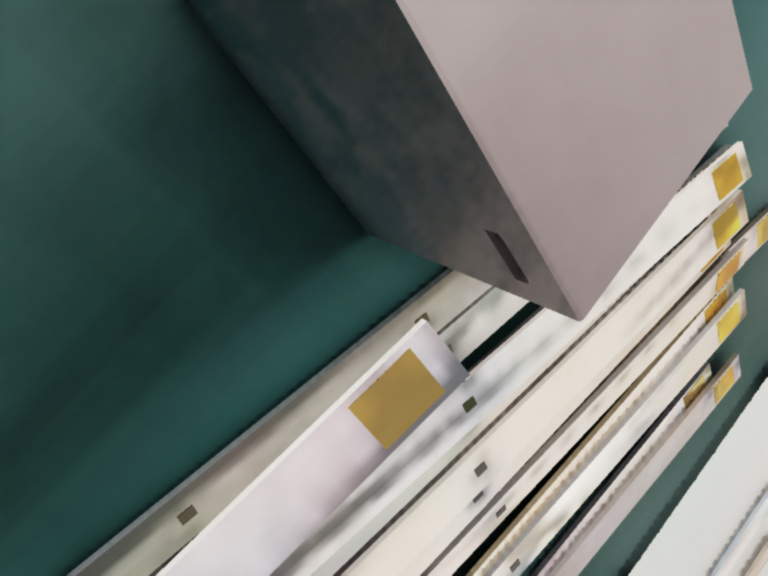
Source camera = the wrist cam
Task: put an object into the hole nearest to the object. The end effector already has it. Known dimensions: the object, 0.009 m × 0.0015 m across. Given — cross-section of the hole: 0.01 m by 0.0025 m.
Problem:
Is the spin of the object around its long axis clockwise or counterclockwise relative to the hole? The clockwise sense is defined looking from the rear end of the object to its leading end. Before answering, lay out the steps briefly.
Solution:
Across its leading end, its midline runs from (424, 319) to (467, 373)
Matched to the hole, that would run from (430, 323) to (461, 368)
So it's rolled about 18° counterclockwise
Answer: counterclockwise
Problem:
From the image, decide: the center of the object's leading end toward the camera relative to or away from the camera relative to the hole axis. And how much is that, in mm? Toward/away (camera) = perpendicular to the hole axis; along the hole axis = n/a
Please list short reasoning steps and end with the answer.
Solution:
Leading end at (446, 347), hole at (508, 257)
Gap along the axis ≈ 13.9 mm
Pushed straight in, it lands at (516, 256)
Its miss has a component of 6.0 px toward the camera
Scale that way ≈ 2.88 px/mm
Offset = 6.0 / 2.88 = 2.1 mm
Answer: toward, 2.1 mm
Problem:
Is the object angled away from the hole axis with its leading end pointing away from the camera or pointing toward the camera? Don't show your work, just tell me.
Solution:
toward
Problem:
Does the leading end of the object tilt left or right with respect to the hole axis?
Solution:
right
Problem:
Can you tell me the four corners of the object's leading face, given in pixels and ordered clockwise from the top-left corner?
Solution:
(421, 318), (426, 320), (470, 374), (465, 371)
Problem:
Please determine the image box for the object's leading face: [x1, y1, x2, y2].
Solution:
[421, 318, 470, 374]
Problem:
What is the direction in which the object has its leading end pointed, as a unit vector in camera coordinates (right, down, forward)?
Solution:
[0.72, -0.68, 0.17]
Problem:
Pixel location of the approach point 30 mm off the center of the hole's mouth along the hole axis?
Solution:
(353, 456)
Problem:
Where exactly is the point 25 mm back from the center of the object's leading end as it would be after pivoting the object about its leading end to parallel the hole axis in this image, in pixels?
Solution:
(307, 525)
